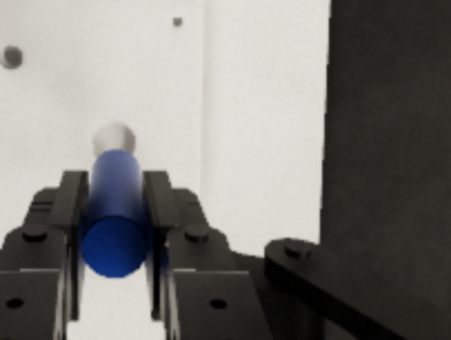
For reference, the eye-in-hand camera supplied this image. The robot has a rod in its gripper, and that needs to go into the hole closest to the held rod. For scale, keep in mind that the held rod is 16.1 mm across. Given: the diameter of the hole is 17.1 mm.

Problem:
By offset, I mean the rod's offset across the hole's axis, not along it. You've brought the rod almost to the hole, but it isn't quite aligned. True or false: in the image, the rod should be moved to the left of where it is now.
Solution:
True
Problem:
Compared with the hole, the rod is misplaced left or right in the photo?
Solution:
Right
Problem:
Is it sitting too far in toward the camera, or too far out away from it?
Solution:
Too far out away from it
